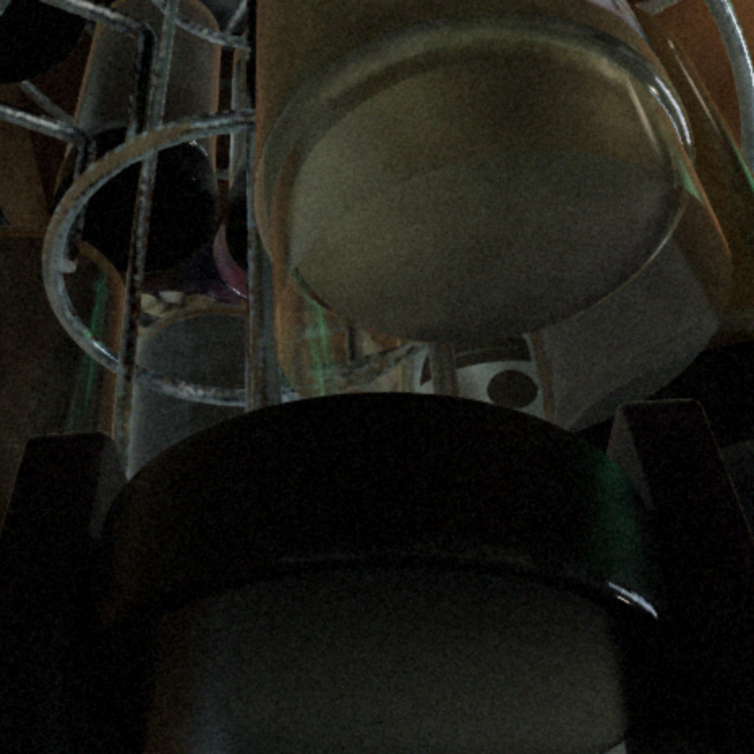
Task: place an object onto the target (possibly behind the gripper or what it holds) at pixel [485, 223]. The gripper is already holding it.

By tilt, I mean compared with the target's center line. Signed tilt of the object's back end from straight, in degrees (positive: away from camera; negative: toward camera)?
-10°
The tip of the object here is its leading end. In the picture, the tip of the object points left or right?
right
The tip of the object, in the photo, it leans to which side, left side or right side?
right
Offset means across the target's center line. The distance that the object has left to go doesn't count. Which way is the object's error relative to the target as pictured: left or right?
Left
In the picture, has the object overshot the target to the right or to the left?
It has overshot to the left.
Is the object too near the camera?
No
